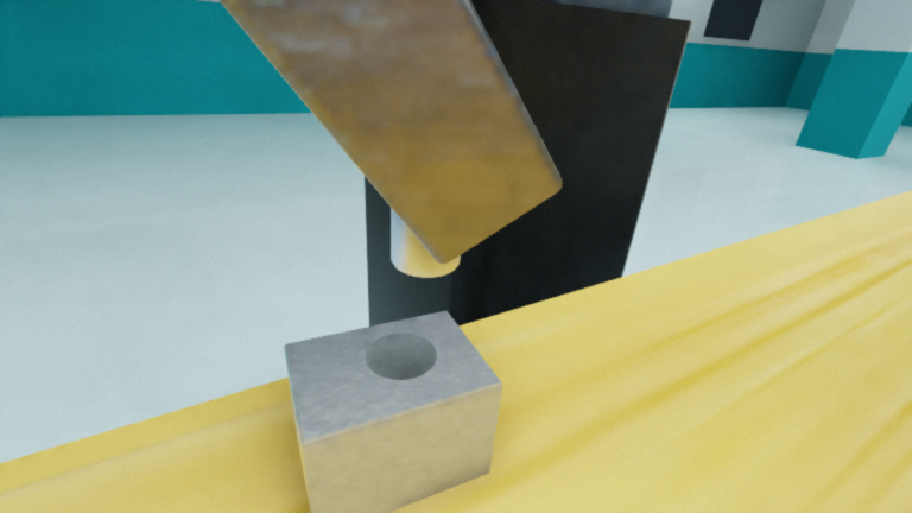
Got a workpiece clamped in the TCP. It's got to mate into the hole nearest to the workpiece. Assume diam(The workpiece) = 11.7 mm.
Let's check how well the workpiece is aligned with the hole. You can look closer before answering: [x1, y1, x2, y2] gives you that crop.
[320, 230, 510, 420]
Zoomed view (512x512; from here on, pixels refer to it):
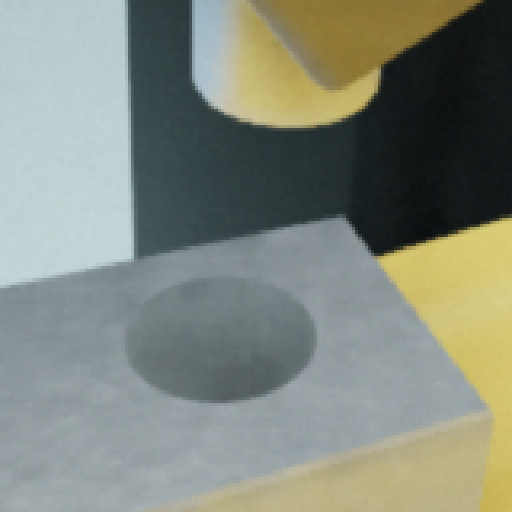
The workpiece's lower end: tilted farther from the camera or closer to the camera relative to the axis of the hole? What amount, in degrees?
1 degree farther
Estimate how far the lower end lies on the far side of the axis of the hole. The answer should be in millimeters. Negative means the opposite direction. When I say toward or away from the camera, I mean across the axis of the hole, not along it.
0.1
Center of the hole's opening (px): [221, 335]
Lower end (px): [286, 82]
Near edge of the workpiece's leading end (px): [287, 129]
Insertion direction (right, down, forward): [-0.06, 0.89, 0.45]
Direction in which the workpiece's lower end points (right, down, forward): [-0.07, 0.88, 0.47]
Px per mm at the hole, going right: 14.1
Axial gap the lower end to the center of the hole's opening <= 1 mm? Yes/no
No
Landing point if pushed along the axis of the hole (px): [276, 334]
